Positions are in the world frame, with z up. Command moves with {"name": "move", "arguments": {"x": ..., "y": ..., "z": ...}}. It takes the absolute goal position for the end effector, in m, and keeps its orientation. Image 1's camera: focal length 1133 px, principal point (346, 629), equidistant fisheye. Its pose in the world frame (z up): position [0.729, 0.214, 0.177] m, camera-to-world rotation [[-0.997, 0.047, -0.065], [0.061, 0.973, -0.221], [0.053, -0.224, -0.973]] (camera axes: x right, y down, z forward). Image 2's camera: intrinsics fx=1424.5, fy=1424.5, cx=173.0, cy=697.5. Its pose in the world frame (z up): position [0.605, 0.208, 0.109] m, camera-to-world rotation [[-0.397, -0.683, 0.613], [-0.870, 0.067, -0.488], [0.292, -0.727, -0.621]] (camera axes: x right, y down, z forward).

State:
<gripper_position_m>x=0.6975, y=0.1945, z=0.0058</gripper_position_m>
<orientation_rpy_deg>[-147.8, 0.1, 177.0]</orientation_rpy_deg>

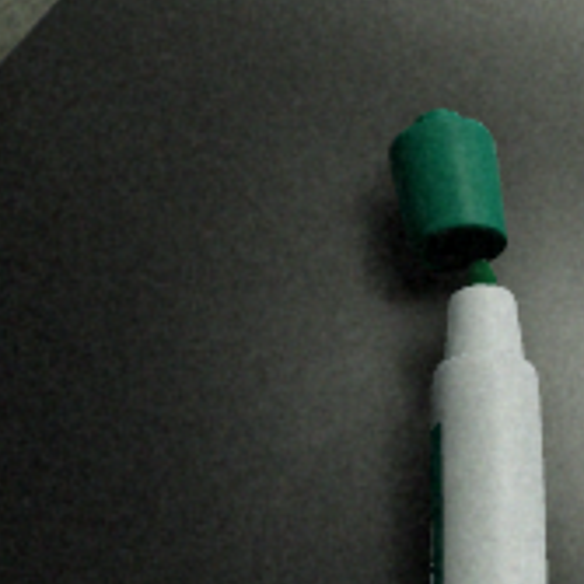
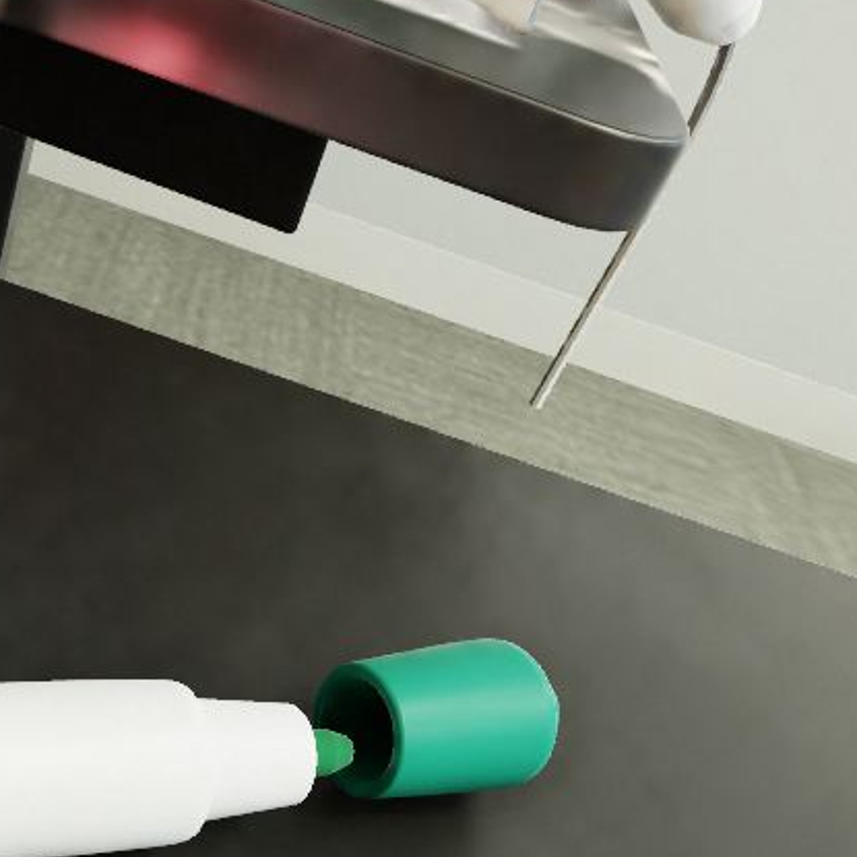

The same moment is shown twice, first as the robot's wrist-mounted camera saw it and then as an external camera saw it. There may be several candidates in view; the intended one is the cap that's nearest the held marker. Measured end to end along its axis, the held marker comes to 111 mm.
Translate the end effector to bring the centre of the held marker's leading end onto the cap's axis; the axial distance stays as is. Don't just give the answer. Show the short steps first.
Now at x=0.6975, y=0.1945, z=0.0058
Move by x=0.0032, y=0.0001, z=-0.0006
x: 0.6975 + 0.0032 = 0.7007
y: 0.1945 + 0.0001 = 0.1946
z: 0.0058 - 0.0006 = 0.0052
Final answer: {"name": "move", "arguments": {"x": 0.7007, "y": 0.1946, "z": 0.0052}}
